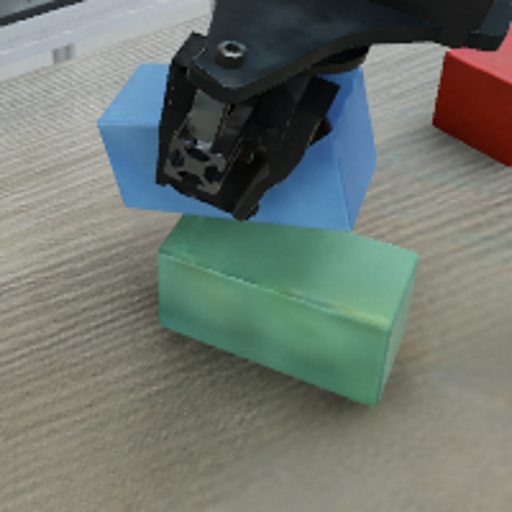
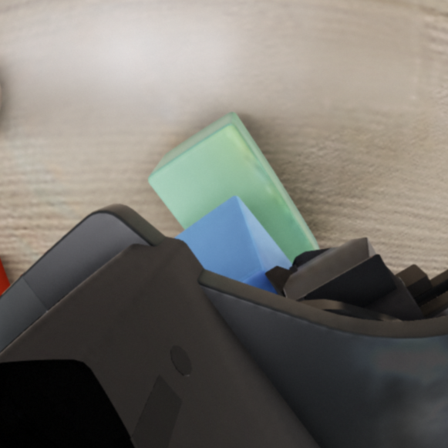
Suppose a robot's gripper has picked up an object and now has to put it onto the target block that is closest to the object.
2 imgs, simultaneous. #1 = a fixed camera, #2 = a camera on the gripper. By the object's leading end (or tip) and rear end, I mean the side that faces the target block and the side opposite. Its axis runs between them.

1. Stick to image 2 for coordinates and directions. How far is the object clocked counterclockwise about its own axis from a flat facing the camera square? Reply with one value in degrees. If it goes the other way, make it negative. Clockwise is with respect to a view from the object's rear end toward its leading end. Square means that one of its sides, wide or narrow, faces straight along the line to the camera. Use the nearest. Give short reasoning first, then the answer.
Across its leading end, its midline runs from (213, 319) to (299, 267)
Square to the camera, that would run from (206, 309) to (304, 279)
So it's rolled about 19° counterclockwise
Answer: 19
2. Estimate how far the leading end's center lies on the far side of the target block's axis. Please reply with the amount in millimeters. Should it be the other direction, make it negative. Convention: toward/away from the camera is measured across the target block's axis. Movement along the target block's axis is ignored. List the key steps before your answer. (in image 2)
Image 2: leading end at (255, 294), target block at (244, 232)
Image 1: leading end at (247, 186), target block at (284, 250)
Let g be the gap along the axis, d the offset away from image 2's camera, and s the offset to the right in image 2
s ≈ 1.9 mm
In image 2 it looks 17.1 mm out along the axis: 0.4 g + 0.92 d - 0.02 s = 17.1
In image 1 it looks 15.2 mm out along the axis: 0.72 g + 0.48 d - 0.49 s = 15.2
Solving: g = 14.1 mm, d = 12.5 mm
Answer: 12.5
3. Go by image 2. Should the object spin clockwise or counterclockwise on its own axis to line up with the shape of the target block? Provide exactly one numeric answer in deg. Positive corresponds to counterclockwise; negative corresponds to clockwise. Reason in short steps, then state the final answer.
Across its leading end, its midline runs from (213, 319) to (299, 267)
Matched to the target block, that would run from (213, 318) to (299, 268)
So it's rolled about 1° counterclockwise
Answer: -1
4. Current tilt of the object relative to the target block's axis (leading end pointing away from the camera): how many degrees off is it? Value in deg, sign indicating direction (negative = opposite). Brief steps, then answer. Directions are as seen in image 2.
If it were straight, the object would be seen about 32° from end-on
It's seen about 42° from end-on
Its rear end leans 42 - 32 = 10° away from the camera, so its leading end points towards the camera
Answer: -10
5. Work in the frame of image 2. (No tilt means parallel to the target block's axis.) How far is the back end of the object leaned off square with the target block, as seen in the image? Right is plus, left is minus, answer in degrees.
9°
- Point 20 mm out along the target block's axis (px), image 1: (289, 191)
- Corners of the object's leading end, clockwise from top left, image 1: (165, 144), (380, 161), (349, 238), (123, 208)
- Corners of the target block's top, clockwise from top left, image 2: (143, 179), (233, 120), (333, 282), (253, 322)
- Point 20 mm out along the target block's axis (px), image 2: (246, 264)
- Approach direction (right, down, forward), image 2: [-0.04, -0.59, 0.80]
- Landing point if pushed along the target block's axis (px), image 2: (253, 269)
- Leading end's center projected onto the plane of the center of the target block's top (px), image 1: (245, 226)
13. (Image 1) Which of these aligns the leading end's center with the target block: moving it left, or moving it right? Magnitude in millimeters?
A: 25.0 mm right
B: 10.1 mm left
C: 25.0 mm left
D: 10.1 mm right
D
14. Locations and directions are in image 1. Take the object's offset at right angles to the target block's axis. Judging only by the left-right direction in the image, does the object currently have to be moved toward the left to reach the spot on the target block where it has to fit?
No
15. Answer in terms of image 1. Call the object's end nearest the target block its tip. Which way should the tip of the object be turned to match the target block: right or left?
Left
